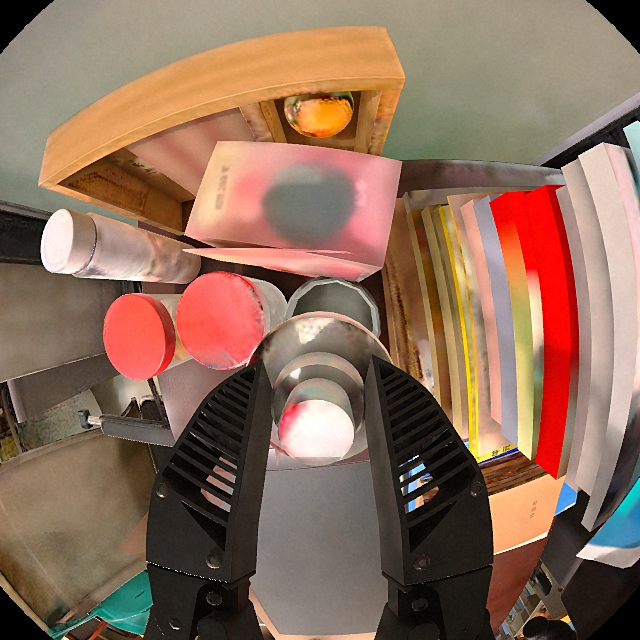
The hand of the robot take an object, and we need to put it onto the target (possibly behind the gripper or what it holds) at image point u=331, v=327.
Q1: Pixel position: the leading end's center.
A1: [320, 380]

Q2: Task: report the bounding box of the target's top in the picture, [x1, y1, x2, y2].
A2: [283, 277, 380, 374]

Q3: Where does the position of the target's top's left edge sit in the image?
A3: [283, 326]

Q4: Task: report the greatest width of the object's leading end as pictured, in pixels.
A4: 135 px

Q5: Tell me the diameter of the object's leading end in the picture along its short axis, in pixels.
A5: 129 px

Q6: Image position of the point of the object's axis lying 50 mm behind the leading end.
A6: [316, 426]

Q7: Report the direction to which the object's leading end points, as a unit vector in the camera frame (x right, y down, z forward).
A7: [0.03, -0.06, 1.00]

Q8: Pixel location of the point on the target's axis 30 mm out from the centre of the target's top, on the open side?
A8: [331, 334]

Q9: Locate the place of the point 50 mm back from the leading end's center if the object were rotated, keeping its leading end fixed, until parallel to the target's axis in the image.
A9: [312, 430]

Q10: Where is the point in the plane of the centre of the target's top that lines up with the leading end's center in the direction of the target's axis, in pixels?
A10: [323, 362]

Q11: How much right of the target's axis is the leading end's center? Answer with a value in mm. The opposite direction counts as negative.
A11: -4.5

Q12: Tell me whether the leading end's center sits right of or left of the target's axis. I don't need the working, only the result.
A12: Left

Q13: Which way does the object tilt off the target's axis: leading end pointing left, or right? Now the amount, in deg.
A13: Left, 1°

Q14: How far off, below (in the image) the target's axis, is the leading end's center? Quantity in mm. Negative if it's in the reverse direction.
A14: +20.2

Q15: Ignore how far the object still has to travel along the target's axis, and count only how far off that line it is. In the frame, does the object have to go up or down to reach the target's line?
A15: It has to go up in the frame.
